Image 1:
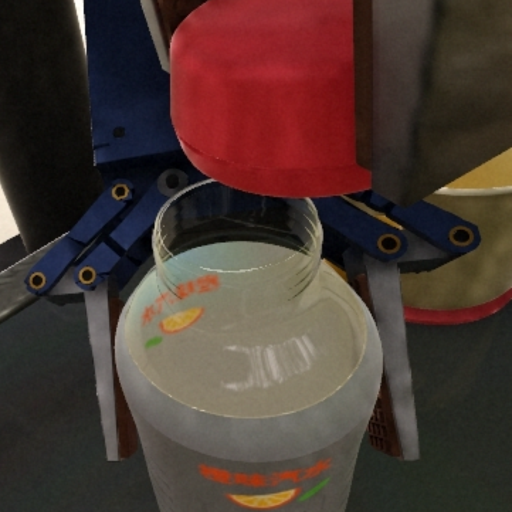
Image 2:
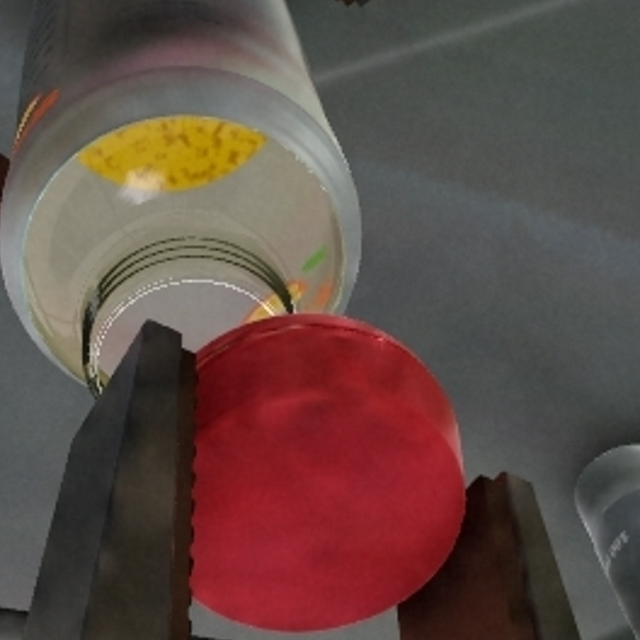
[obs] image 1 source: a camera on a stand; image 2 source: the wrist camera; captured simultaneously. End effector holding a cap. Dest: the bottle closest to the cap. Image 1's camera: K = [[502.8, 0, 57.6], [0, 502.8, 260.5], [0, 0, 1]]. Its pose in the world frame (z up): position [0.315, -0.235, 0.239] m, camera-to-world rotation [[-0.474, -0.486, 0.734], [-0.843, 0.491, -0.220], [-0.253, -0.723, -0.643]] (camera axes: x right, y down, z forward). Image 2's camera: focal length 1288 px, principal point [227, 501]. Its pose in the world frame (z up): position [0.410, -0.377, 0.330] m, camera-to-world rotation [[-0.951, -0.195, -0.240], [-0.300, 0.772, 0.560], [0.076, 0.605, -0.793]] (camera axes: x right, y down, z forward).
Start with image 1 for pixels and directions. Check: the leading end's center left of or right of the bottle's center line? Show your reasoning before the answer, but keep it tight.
Leading end at [307, 127], bottle at [232, 219]
Gap along the axis ≈ 20.5 mm
Pushed straight on, it lands at [299, 229]
Its miss has a component of 67.6 px right
Scale that way ≈ 5.81 px/mm
Offset = 67.6 / 5.81 = 11.6 mm
Answer: right
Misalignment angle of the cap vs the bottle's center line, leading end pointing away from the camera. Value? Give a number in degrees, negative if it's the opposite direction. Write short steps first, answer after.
If it were straight, the cap would be seen about 60° from end-on
It's seen about 59° from end-on
Its rear end leans 60 - 59 = 1° toward the camera, so its leading end points away from the camera
Answer: 1
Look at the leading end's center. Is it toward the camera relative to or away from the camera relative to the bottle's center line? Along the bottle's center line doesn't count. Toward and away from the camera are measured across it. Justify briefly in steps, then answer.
Image 1: leading end at [307, 127], bottle at [232, 219]
Image 2: leading end at [295, 435], bottle at [194, 369]
Let g be the gap along the axis, d the offset away from image 1's camera, and s the offset to the right in image 1
s ≈ 11.6 mm
In image 1 it looks 13.3 mm out along the axis: 0.78 g + 0.63 d - 0.05 s = 13.3
In image 2 it looks 9.6 mm out along the axis: 0.52 g - 0.79 d - 0.32 s = 9.6
Solving: g = 20.5 mm, d = -3.4 mm
Answer: toward
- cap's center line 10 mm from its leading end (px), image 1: [309, 64]
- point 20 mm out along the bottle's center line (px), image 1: [228, 126]
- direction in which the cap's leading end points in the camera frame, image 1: [0.28, 0.71, 0.64]
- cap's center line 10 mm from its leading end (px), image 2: [303, 483]
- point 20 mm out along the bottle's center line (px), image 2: [202, 450]
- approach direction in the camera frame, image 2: [-0.08, -0.60, 0.79]
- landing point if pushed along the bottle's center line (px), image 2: [278, 352]
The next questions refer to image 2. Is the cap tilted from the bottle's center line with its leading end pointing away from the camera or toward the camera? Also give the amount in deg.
1° toward
